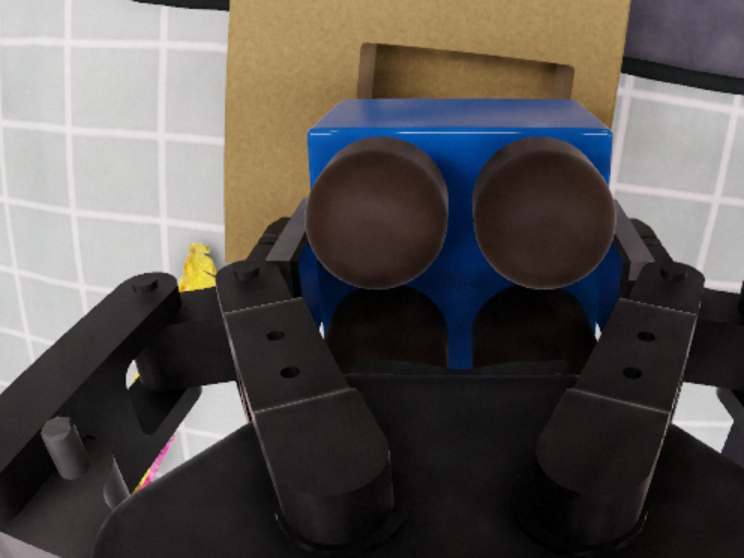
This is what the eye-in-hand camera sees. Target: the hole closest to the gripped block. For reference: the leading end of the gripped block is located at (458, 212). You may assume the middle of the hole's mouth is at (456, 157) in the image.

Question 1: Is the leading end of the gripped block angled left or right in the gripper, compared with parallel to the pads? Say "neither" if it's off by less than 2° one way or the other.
neither
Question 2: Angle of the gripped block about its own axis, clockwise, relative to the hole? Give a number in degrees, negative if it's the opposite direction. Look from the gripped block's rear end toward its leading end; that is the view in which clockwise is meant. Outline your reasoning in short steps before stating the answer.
Across its leading end, its midline runs from (344, 212) to (572, 212)
Matched to the hole, that would run from (344, 200) to (571, 224)
So it's rolled about 6° counterclockwise
Final answer: -6
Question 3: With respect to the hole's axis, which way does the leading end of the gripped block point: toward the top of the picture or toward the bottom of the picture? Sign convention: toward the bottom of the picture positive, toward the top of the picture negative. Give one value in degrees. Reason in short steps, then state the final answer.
Leading end at (458, 212)
50 mm back along its center line: (460, 297)
If it were straight, that would be at (457, 293)
The difference has a component of 3.2 px toward the bottom of the picture
At about 4.64 px/mm, that's 3.2 / 4.64 = 0.7 mm
Its rear end leans asin(0.7 / 50) = 1° that way, so its leading end points toward the top of the picture
Final answer: -1
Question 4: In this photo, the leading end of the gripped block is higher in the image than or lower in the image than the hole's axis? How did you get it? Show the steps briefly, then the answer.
Leading end at (458, 212), hole at (456, 157)
Gap along the axis ≈ 26.5 mm
Pushed straight in, it lands at (459, 185)
Its miss has a component of 28.3 px toward the bottom of the picture
Scale that way ≈ 3.16 px/mm
Offset = 28.3 / 3.16 = 9.0 mm
Final answer: Lower
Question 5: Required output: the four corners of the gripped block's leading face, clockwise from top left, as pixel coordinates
(339, 99), (578, 99), (565, 313), (351, 313)
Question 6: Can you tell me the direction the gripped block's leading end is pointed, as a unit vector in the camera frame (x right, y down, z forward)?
[-0.01, -0.34, 0.94]
